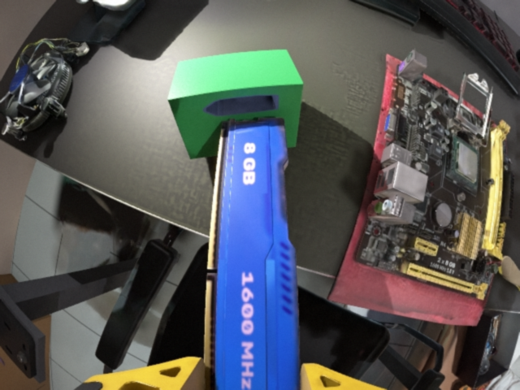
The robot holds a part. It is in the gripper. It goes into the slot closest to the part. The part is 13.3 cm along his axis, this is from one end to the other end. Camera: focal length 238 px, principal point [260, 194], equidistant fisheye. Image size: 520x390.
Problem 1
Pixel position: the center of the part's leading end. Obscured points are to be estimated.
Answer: [252, 120]
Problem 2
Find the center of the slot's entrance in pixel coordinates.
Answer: [240, 105]
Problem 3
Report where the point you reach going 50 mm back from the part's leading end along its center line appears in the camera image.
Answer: [251, 203]
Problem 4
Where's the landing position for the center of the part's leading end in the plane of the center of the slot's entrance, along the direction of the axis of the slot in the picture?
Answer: [252, 116]
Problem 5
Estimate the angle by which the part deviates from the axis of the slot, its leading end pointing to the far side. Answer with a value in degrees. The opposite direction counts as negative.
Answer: -1
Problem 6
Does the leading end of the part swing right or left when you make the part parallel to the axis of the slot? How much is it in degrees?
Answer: left, 7 degrees
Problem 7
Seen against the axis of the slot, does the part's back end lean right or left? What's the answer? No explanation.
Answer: left
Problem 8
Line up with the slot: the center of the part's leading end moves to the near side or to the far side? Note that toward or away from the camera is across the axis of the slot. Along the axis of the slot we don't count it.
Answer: near side
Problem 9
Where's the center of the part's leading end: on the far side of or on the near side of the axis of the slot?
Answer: far side
